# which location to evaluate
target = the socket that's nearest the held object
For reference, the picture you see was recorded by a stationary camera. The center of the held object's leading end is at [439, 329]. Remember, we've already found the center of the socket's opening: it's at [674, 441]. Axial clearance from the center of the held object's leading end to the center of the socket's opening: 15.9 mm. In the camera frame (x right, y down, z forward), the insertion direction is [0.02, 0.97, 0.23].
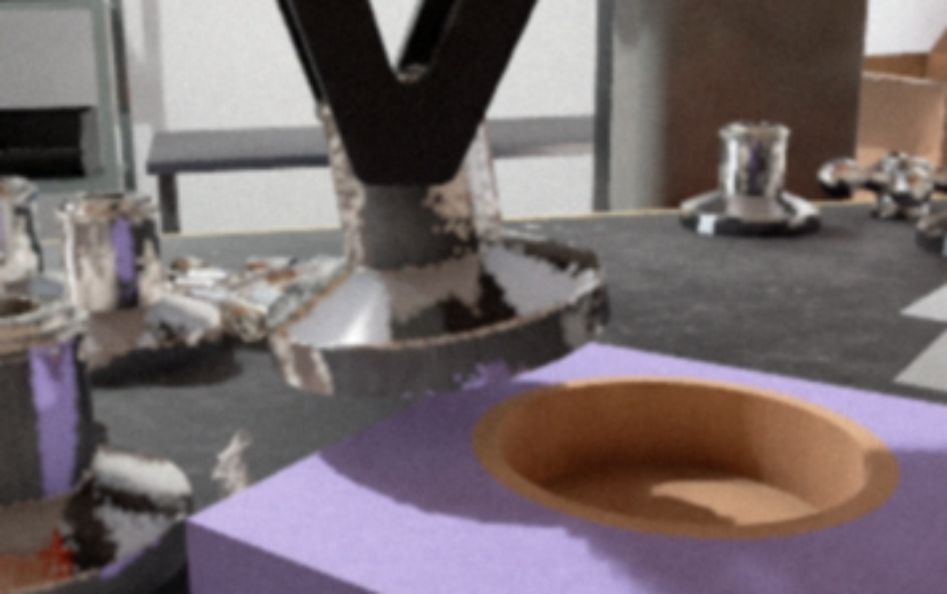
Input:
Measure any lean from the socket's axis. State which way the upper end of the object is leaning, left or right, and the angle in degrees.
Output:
Left, 8 degrees

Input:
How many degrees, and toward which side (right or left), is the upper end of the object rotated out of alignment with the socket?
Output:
8° to the left

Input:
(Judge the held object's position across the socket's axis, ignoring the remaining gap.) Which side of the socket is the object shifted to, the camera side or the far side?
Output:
The far side, 6 mm.

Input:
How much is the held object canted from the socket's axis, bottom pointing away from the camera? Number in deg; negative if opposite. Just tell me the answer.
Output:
3

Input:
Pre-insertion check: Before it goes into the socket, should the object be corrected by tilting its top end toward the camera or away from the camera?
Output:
Its top end should be tilted 3° away from the camera.
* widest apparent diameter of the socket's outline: 378 px
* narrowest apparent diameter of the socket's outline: 139 px
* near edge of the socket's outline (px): [697, 524]
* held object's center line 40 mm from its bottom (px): [399, 91]
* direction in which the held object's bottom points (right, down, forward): [0.17, 0.95, 0.26]
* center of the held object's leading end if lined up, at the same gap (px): [678, 346]
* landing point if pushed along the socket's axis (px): [440, 418]
